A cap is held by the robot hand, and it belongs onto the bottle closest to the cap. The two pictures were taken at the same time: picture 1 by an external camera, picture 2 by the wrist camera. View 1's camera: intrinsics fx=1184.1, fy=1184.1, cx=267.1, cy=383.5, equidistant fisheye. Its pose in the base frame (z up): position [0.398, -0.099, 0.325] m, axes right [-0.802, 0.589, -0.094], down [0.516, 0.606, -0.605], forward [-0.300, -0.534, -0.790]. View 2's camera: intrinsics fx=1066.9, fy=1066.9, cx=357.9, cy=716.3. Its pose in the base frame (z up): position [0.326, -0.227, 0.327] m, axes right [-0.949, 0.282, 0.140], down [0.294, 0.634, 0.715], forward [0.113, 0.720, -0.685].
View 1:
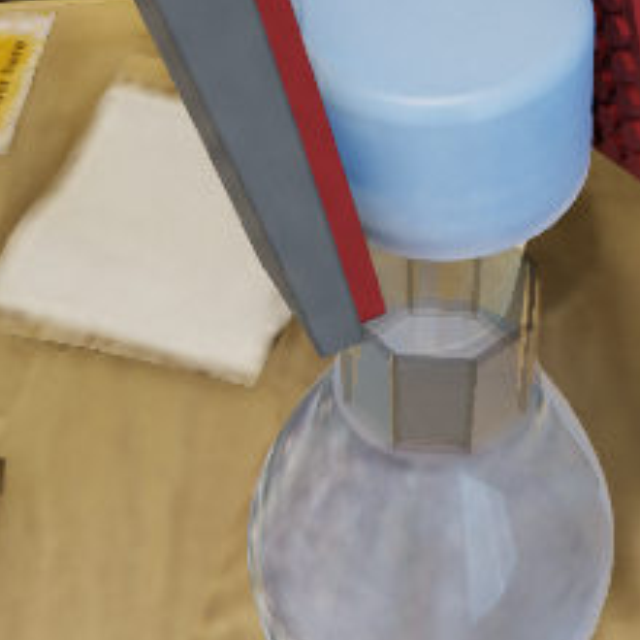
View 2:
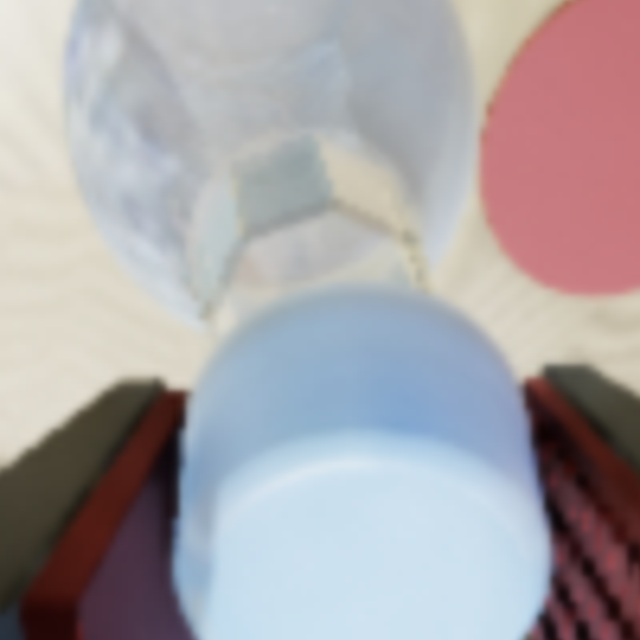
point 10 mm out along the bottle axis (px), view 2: (335, 367)
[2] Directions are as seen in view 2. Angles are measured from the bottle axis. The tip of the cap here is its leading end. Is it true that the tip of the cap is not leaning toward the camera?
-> No
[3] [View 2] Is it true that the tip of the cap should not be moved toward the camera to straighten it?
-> Yes
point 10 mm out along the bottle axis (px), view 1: (441, 230)
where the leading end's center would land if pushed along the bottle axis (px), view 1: (442, 287)
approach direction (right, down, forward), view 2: [-0.14, -0.71, 0.69]
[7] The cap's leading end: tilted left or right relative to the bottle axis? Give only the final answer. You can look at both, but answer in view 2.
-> right
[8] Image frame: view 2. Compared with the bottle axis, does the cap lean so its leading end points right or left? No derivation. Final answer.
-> right
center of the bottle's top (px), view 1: (439, 287)
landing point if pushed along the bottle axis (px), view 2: (327, 324)
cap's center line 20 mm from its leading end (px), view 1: (435, 15)
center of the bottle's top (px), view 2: (323, 323)
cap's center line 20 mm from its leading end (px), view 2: (364, 579)
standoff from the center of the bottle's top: 22.6 mm
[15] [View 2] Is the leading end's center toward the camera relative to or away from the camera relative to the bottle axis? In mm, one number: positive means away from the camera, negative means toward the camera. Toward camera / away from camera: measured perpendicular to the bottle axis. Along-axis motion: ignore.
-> 0.2
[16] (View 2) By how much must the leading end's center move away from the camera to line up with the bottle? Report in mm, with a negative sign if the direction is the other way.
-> -0.2
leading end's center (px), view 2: (355, 434)
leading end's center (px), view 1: (445, 150)
